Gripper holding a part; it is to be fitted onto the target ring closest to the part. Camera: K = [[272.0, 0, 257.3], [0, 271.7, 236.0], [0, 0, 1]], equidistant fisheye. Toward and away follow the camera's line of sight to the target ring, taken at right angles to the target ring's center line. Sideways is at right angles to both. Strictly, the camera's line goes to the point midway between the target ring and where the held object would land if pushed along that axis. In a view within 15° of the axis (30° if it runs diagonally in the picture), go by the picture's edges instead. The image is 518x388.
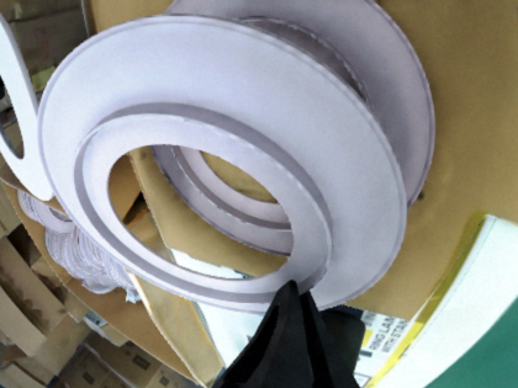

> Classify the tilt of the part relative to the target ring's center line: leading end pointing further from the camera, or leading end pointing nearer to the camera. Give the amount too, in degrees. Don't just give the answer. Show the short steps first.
Leading end at [194, 225]
10 mm back along its center line: [186, 241]
If it were straight, that would be at [182, 238]
The difference has a component of 0.4 px nearer to the camera
At about 1.02 px/mm, that's 0.4 / 1.02 = 0.4 mm
Its tail end leans asin(0.4 / 10) = 2° that way, so its leading end points further from the camera
Final answer: 2 degrees further
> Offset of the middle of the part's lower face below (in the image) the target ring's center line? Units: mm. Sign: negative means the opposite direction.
13.9
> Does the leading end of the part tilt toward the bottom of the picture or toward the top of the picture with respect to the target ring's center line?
Up
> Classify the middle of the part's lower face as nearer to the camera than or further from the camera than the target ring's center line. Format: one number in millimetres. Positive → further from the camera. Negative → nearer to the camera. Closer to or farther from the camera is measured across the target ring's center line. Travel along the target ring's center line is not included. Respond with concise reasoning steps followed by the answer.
Leading end at [194, 225], target ring at [251, 137]
Gap along the axis ≈ 52.5 mm
Pushed straight on, it lands at [243, 175]
Its miss has a component of 31.9 px further from the camera
Scale that way ≈ 1.29 px/mm
Offset = 31.9 / 1.29 = 24.7 mm
Final answer: 24.7
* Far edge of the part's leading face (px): [142, 272]
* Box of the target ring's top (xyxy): [161, 16, 375, 231]
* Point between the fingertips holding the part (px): [293, 287]
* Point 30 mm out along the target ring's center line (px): [223, 160]
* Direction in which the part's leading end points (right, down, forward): [0.23, -0.78, 0.59]
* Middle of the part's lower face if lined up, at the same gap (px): [196, 182]
